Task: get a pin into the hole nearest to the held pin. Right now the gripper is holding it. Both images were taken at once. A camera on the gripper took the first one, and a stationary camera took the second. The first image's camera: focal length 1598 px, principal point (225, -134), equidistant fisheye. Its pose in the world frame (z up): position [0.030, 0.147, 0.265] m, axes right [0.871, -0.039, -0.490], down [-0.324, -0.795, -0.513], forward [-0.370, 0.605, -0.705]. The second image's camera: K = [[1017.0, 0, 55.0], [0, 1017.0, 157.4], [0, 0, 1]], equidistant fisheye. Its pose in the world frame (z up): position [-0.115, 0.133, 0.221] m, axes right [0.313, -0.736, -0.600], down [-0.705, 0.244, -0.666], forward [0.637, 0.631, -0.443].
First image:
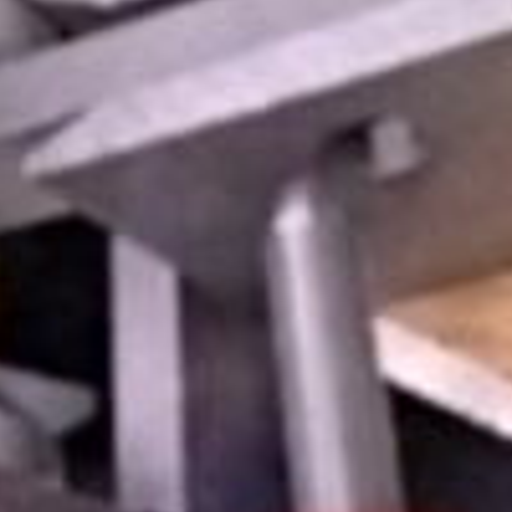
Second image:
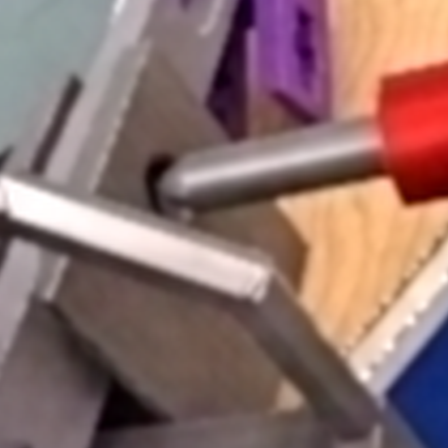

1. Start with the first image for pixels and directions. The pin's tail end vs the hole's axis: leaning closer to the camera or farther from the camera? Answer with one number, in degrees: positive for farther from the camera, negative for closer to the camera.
4
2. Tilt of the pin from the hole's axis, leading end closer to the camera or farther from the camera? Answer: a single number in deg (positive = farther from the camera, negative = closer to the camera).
-4
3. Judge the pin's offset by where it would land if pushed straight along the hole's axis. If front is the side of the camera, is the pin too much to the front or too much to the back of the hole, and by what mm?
Too much to the front, 1.8 mm.
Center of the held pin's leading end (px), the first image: (307, 185)
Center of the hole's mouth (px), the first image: (375, 147)
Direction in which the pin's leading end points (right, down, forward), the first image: [-0.10, -0.83, 0.54]
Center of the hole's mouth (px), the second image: (168, 189)
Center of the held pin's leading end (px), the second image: (167, 190)
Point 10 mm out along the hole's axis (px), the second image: (226, 173)
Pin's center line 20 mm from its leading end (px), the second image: (300, 162)
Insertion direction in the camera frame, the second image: [-0.74, 0.24, 0.63]
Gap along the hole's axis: 4.1 mm
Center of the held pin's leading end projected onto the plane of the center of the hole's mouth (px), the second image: (143, 197)
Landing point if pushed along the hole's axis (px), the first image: (304, 144)
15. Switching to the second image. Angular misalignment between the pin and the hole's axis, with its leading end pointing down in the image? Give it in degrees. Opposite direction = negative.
-3
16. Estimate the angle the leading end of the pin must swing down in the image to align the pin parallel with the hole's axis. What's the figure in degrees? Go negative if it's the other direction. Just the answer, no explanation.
3
